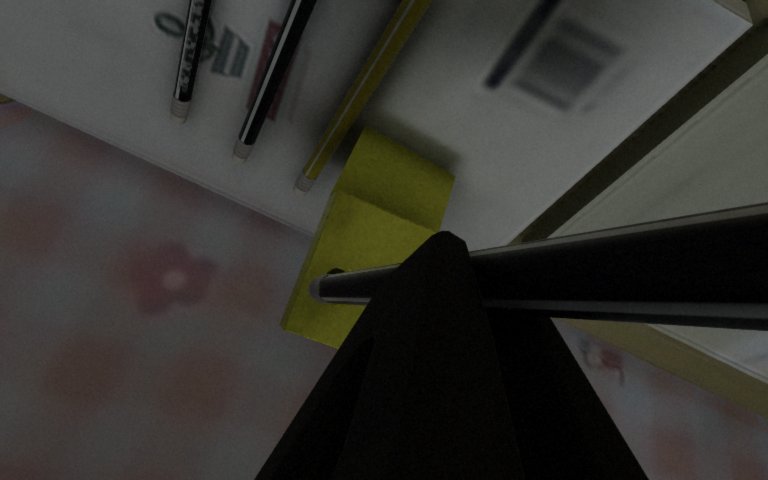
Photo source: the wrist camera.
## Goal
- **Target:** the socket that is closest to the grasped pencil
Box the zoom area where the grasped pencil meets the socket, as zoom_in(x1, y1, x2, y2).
zoom_in(190, 180, 370, 360)
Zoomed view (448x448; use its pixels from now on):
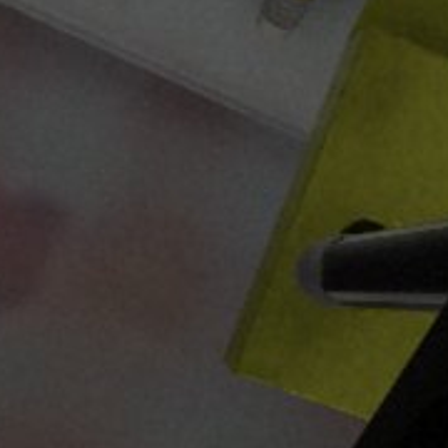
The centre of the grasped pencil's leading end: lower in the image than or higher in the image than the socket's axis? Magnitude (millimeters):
0 mm
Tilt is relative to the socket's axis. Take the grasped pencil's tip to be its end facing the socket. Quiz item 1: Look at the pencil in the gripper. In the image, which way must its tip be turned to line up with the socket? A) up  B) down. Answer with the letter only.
A
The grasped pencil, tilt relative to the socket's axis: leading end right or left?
Left
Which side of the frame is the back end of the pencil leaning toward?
Right
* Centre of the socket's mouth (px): (375, 266)
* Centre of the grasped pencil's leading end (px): (321, 272)
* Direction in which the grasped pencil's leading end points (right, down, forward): [-0.33, 0.10, 0.94]
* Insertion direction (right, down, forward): [-0.28, 0.06, 0.96]
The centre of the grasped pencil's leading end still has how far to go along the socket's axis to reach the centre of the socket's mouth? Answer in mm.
Hard to tell when looking along the axis: about 1 to 18 mm. A side view would help.
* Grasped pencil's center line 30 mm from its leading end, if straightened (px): (374, 284)
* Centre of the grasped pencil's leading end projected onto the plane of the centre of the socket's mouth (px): (305, 269)
